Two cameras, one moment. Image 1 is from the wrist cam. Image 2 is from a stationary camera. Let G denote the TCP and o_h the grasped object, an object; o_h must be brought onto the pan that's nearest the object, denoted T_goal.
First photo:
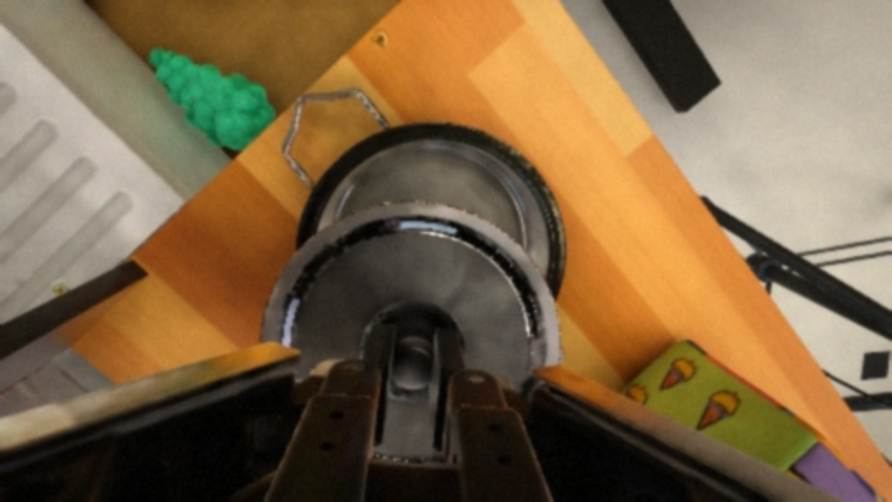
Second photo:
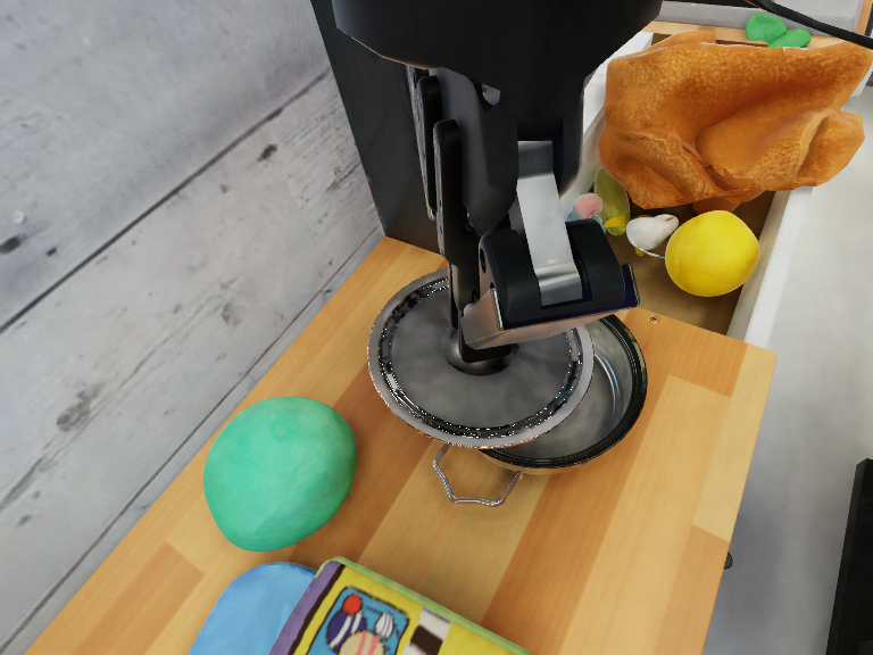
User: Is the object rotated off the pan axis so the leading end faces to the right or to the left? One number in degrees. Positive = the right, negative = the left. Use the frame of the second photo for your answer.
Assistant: -6.1

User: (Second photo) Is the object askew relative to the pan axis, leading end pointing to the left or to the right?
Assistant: Left

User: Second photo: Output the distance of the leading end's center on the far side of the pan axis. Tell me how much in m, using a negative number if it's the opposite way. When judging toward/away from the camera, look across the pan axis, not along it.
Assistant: -0.0014

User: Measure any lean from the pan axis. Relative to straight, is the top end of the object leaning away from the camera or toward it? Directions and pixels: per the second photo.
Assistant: It leans 2.8 degrees away from the camera.

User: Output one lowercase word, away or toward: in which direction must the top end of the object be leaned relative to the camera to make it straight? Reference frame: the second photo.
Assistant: toward

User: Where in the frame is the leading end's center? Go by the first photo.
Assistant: (413, 347)

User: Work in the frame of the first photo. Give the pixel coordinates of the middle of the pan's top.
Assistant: (433, 261)

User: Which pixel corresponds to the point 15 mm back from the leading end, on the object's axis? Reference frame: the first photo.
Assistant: (413, 363)

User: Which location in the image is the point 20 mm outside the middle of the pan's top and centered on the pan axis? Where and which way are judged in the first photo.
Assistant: (436, 278)

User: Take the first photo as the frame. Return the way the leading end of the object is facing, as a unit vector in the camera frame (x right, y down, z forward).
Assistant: [-0.06, -0.14, 0.99]

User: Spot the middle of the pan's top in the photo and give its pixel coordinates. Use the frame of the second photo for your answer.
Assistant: (536, 366)

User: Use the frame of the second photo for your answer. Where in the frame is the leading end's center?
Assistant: (479, 348)

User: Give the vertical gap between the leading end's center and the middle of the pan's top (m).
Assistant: 0.0195 m

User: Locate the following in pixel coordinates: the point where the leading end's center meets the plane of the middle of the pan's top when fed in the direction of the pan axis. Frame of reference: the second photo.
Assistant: (481, 370)

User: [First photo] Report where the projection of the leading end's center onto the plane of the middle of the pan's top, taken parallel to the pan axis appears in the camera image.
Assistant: (413, 324)

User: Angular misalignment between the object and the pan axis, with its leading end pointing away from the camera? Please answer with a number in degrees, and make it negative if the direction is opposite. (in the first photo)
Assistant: 6.8

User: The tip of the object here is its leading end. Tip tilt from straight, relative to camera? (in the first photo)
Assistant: 6.8° away from the camera.
